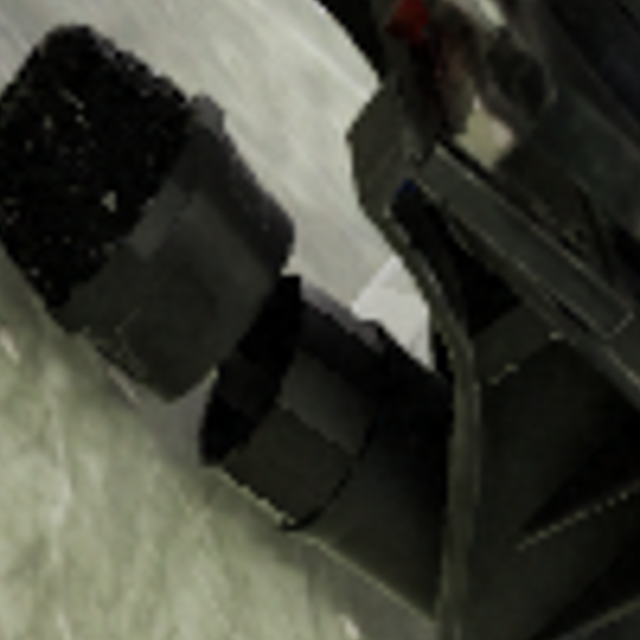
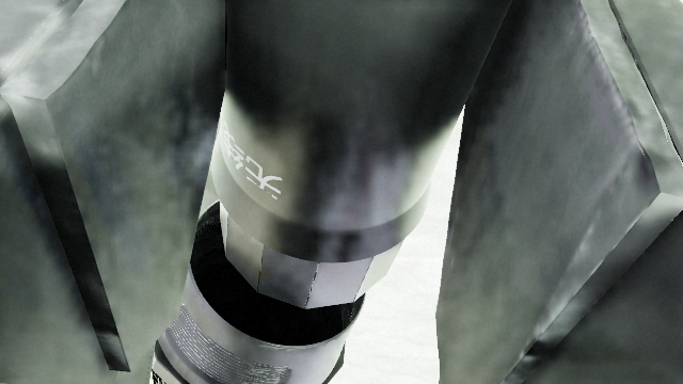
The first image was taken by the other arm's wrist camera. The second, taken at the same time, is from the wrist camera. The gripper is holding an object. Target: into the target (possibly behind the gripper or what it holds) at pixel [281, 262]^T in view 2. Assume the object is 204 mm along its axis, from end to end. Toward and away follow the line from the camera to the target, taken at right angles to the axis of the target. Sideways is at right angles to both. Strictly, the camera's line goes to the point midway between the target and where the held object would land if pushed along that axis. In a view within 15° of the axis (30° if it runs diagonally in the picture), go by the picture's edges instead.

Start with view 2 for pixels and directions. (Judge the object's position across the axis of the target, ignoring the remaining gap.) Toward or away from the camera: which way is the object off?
Away from the camera
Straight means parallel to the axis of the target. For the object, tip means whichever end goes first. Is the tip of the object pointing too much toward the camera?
No
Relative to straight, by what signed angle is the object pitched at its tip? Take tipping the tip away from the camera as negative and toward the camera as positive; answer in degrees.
-10.8°
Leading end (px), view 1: [249, 369]
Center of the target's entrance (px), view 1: [227, 311]
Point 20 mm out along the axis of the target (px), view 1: [297, 389]
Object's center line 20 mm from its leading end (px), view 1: [327, 423]
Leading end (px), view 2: [310, 227]
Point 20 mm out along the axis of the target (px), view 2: [313, 206]
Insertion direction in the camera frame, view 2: [-0.38, 0.63, 0.68]
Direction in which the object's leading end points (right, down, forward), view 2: [-0.16, 0.58, 0.80]
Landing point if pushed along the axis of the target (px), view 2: [294, 253]
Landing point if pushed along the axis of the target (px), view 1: [214, 331]
